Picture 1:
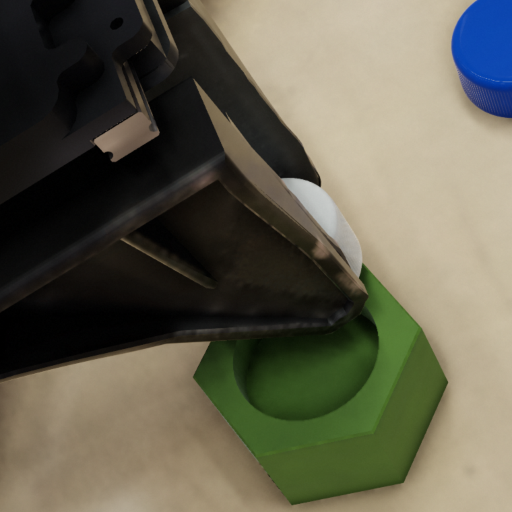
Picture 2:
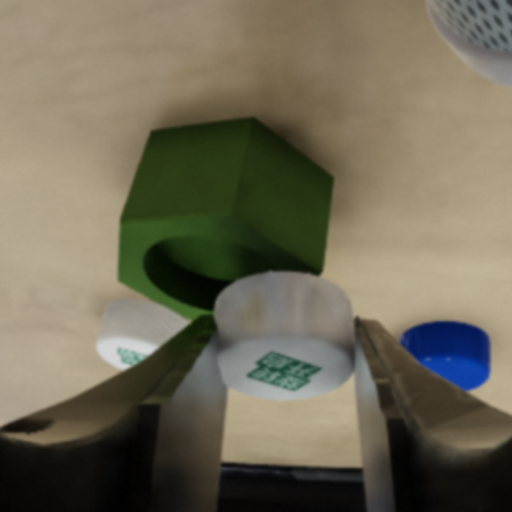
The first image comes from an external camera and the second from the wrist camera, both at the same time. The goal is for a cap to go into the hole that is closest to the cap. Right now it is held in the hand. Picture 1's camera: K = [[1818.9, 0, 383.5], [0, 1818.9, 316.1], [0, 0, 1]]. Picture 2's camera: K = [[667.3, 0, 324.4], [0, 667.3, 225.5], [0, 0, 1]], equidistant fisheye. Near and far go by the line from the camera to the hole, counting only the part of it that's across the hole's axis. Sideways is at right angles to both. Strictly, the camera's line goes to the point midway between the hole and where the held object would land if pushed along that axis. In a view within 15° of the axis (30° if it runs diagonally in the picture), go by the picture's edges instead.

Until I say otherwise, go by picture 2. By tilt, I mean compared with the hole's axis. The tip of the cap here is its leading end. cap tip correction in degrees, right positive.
7
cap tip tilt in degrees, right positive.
-7
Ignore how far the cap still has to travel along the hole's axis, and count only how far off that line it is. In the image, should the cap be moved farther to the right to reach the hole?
No
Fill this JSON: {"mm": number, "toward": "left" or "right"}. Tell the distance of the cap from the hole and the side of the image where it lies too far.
{"mm": 16, "toward": "right"}
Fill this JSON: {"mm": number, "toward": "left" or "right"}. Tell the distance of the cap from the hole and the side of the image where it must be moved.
{"mm": 16, "toward": "left"}
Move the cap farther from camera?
No
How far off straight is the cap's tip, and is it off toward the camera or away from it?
5°, away from the camera
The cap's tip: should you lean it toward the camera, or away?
toward
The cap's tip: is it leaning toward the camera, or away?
away
